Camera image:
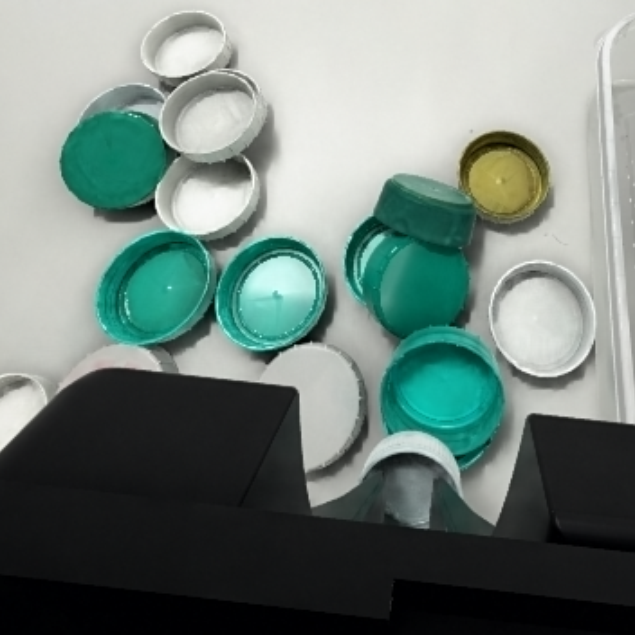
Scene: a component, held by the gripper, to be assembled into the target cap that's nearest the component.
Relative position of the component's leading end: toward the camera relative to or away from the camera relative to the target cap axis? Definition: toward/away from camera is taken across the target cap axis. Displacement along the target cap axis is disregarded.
away
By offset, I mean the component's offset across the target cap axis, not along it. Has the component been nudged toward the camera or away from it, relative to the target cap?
Away from it
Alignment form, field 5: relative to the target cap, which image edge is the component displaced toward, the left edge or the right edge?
Left edge
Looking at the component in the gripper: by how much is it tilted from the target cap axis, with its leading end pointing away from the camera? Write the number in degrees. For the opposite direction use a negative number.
+7.5
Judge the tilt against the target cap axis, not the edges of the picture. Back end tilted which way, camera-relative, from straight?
Toward the camera.
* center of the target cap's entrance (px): [441, 400]
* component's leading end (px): [412, 476]
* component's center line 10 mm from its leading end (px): [408, 505]
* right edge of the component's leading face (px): [460, 483]
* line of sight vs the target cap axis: 37.7°
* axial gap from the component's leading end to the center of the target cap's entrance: 27.3 mm
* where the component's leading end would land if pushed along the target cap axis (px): [422, 404]
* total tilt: 7.5°
